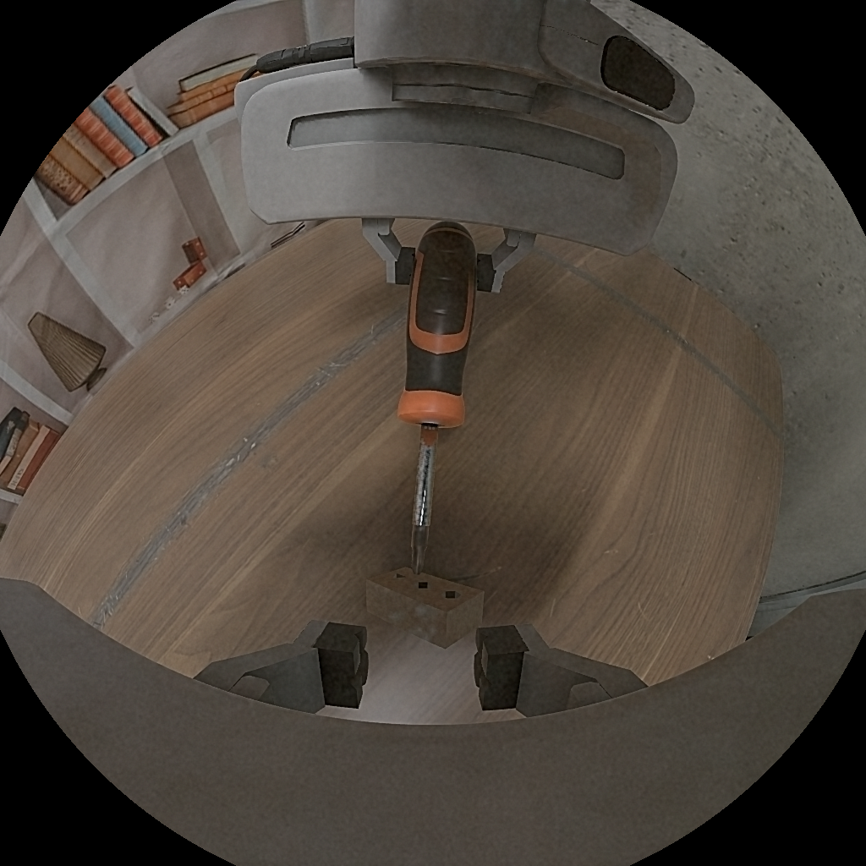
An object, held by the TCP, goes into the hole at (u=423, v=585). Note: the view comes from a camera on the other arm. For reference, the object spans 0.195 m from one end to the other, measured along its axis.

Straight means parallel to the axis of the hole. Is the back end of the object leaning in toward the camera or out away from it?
away

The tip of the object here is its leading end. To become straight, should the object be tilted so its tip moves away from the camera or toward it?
It should be tilted so its tip moves away from the camera.

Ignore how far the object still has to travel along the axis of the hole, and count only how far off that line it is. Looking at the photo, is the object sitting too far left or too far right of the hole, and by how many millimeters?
Too far left, 3.2 mm

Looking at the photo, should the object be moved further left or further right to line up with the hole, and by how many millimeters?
Further right, 3.2 mm

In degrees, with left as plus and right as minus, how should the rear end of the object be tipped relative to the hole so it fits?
+4°

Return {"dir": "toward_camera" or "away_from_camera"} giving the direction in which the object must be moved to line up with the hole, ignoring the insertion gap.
{"dir": "away_from_camera"}

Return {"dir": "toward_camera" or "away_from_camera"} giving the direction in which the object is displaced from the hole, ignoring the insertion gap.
{"dir": "toward_camera"}
